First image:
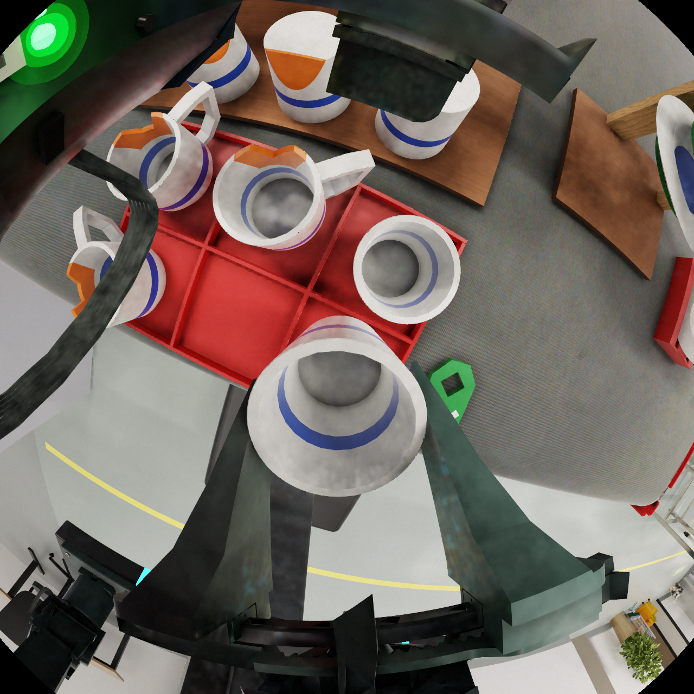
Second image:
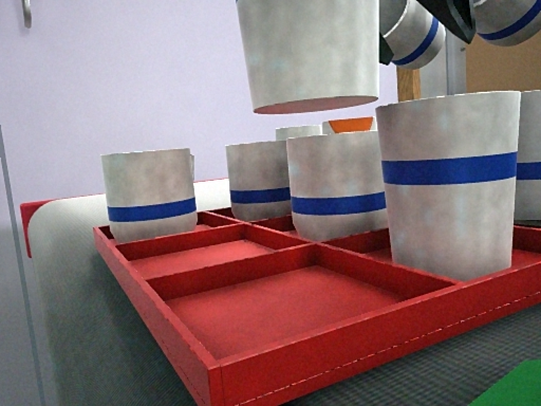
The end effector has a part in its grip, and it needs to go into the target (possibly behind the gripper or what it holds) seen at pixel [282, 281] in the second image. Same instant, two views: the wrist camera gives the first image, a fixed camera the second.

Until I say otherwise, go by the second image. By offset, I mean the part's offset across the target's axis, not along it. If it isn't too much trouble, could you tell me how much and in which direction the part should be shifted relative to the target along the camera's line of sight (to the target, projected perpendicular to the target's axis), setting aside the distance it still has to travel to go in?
18.5 mm toward the camera

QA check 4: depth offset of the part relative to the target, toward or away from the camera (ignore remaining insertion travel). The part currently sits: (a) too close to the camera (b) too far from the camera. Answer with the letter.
b

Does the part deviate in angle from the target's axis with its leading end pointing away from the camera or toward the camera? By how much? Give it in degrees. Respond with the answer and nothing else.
Toward, 1 degree
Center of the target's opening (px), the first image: (336, 369)
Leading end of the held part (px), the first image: (339, 360)
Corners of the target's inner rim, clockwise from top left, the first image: (308, 295), (410, 344), (360, 433), (265, 392)
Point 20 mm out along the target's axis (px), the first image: (335, 380)
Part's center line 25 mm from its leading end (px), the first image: (338, 378)
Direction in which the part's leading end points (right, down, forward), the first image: [-0.01, -0.25, 0.97]
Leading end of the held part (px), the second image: (314, 106)
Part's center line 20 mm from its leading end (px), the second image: (310, 48)
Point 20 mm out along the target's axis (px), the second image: (277, 222)
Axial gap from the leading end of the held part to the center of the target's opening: 57.1 mm
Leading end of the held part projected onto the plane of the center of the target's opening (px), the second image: (325, 263)
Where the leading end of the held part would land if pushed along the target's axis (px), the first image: (340, 335)
